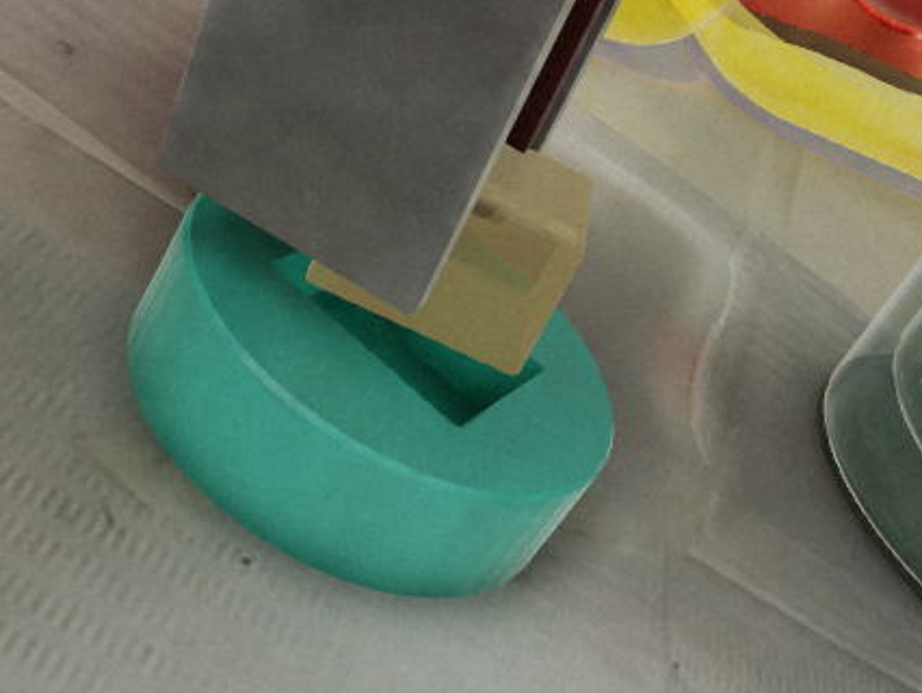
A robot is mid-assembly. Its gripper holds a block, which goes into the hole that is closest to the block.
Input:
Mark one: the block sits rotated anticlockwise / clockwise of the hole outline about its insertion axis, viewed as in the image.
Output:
anticlockwise
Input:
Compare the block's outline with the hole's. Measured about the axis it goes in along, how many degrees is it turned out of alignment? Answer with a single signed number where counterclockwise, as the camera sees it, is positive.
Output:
+23.4 degrees
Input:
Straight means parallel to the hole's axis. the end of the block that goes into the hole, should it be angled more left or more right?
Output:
left
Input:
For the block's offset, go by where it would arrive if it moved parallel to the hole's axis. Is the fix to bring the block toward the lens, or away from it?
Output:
Away from the lens, 1.0 mm.
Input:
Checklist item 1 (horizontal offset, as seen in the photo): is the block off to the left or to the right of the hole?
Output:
Left
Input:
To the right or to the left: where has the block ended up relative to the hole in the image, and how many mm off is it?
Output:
To the left, 0.7 mm
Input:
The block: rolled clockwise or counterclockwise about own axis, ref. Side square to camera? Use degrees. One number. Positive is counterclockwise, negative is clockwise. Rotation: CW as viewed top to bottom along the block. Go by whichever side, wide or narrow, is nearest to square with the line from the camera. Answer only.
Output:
4.4
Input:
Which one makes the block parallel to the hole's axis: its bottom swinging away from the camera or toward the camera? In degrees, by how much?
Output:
Away, 1.2°
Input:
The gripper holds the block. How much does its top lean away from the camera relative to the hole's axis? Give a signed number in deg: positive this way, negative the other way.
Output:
1.2
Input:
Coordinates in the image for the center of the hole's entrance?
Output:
(413, 318)
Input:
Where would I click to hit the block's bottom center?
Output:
(423, 290)
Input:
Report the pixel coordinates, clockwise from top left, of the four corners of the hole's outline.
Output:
(269, 262), (375, 221), (545, 369), (457, 428)
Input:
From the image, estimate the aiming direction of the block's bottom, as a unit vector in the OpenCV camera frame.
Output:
[-0.44, 0.73, 0.52]
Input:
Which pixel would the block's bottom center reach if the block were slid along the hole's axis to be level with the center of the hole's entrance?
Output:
(405, 319)
